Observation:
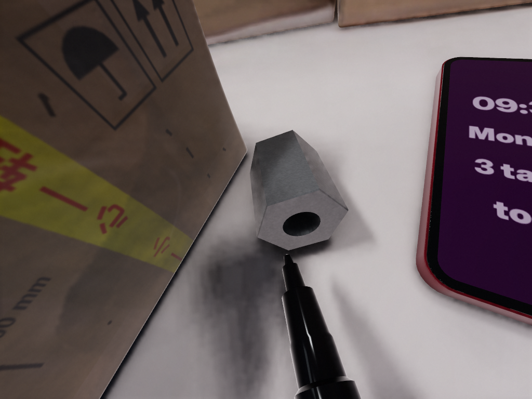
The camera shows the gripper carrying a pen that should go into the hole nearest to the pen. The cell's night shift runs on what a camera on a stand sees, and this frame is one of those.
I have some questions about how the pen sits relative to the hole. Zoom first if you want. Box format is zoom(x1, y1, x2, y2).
zoom(160, 149, 410, 399)
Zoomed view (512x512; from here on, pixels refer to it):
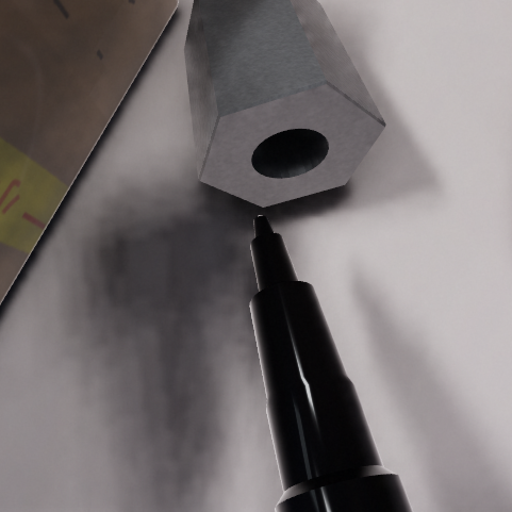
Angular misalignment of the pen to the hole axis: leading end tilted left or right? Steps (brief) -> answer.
Leading end at [258, 215]
30 mm back along its center line: [316, 417]
If it were straight, that would be at [304, 424]
The difference has a component of 14.0 px right
At about 8.05 px/mm, that's 14.0 / 8.05 = 1.7 mm
Its tail end leans asin(1.7 / 30) = 3° that way, so its leading end points left
Answer: left
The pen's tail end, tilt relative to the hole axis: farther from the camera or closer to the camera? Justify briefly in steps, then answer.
If it were straight, the pen would be seen about 60° from end-on
It's seen about 56° from end-on
Its tail end leans 60 - 56 = 4° closer to the camera, so its leading end points farther from the camera
Answer: closer
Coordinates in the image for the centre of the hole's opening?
[290, 155]
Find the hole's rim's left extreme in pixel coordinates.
[251, 164]
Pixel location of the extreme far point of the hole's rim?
[294, 176]
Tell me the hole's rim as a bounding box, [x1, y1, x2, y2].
[251, 128, 328, 178]
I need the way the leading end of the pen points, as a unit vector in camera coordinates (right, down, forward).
[-0.16, -0.63, 0.76]
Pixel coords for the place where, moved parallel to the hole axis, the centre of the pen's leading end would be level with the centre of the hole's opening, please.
[248, 168]
